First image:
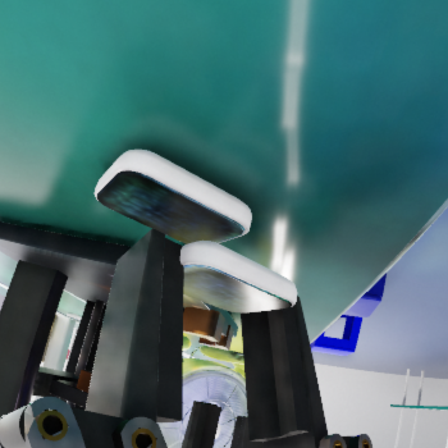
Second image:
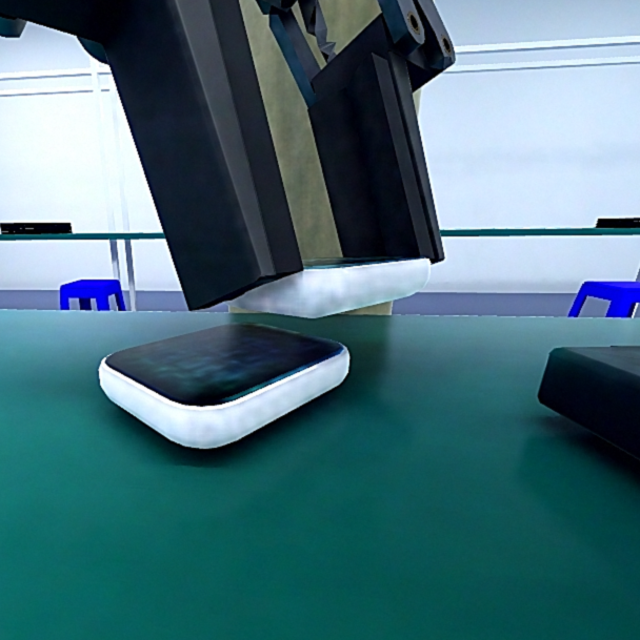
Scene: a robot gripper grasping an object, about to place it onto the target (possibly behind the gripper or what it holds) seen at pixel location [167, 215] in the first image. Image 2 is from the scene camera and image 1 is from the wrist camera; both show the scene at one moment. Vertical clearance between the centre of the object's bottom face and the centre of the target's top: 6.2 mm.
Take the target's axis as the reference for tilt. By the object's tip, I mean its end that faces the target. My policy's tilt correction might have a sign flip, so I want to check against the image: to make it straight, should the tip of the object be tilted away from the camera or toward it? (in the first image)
The tip should be tilted toward the camera.

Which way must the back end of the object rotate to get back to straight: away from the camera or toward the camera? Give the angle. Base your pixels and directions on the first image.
Away from the camera, 3°
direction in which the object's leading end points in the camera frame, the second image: [0.05, 0.96, 0.27]

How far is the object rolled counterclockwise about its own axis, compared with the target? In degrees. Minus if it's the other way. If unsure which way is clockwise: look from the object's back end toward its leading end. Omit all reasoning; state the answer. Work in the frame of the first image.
-5

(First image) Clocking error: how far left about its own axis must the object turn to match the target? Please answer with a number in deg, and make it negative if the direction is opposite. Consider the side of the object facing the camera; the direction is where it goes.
5
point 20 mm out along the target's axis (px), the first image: (150, 273)

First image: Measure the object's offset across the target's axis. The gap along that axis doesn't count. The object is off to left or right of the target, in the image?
Right

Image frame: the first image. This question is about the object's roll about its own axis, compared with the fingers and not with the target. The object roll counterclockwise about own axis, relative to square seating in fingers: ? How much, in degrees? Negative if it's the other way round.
0
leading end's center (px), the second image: (319, 304)

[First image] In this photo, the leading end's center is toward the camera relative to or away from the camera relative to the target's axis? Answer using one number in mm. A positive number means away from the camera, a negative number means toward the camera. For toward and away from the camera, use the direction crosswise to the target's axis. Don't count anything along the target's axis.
15.8

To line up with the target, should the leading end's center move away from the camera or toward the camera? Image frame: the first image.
toward
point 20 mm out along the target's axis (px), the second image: (227, 253)
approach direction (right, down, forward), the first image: [0.22, -0.89, 0.40]
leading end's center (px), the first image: (226, 265)
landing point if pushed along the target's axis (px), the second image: (317, 328)
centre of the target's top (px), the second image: (228, 350)
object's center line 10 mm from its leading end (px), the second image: (320, 263)

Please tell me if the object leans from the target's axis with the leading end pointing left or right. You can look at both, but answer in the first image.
left

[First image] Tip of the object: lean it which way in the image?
Right
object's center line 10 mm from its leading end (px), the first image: (221, 291)
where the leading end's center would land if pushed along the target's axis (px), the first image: (229, 249)
